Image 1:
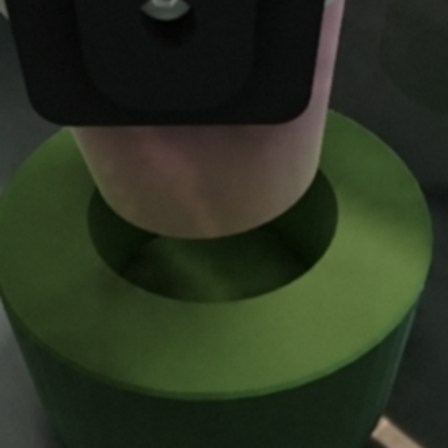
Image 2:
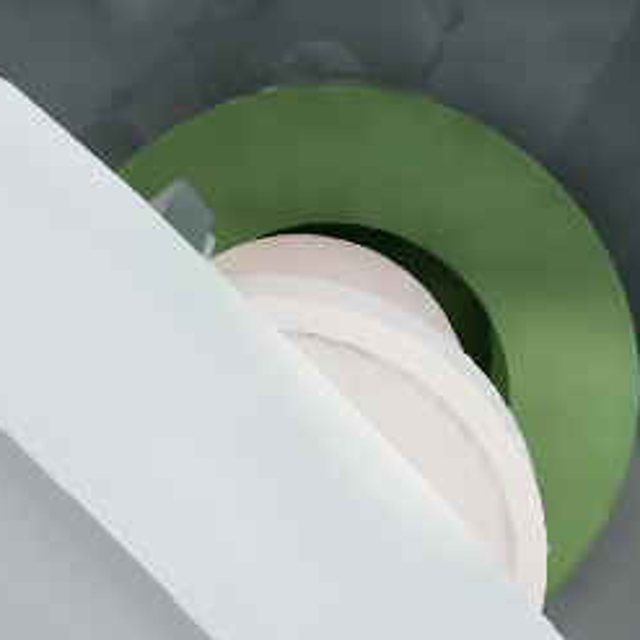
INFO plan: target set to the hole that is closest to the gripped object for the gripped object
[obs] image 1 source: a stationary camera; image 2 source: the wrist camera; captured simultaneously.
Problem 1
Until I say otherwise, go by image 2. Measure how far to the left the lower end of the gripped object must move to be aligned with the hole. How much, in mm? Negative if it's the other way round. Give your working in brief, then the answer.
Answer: Leading end at (301, 396), hole at (331, 401)
Gap along the axis ≈ 9.5 mm
Pushed straight in, it lands at (305, 379)
Its miss has a component of 26.0 px to the left
Scale that way ≈ 7.14 px/mm
Offset = 26.0 / 7.14 = 3.6 mm
Answer: -3.6
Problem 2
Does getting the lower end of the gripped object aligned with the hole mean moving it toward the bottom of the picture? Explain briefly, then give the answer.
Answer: Leading end at (301, 396), hole at (331, 401)
Gap along the axis ≈ 9.5 mm
Pushed straight in, it lands at (305, 379)
Its miss has a component of 22.2 px toward the top of the picture
Scale that way ≈ 6.95 px/mm
Offset = 22.2 / 6.95 = 3.2 mm
Answer: yes
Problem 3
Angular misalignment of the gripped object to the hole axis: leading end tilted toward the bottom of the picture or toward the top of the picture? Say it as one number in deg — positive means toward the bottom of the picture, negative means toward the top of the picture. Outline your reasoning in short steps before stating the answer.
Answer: Leading end at (301, 396)
10 mm back along its center line: (296, 423)
If it were straight, that would be at (298, 416)
The difference has a component of 7.3 px toward the bottom of the picture
At about 7.67 px/mm, that's 7.3 / 7.67 = 1.0 mm
Its tail end leans asin(1.0 / 10) = 6° that way, so its leading end points toward the top of the picture
Answer: -6
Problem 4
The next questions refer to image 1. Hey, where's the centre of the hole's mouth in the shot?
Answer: (214, 204)
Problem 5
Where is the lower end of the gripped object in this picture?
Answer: (207, 153)
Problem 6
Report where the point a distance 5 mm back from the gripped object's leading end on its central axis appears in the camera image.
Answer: (204, 134)
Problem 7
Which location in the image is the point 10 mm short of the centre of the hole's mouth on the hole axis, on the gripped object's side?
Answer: (212, 166)
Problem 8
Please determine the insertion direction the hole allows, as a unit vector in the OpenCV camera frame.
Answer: [-0.02, 0.72, 0.70]
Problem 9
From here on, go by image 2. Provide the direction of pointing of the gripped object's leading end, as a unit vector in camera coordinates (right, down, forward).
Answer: [0.08, -0.34, 0.94]
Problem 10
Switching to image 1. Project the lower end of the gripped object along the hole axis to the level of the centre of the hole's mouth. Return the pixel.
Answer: (208, 189)
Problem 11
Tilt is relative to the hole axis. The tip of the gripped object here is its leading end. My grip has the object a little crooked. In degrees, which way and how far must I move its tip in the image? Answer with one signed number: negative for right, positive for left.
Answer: 4°
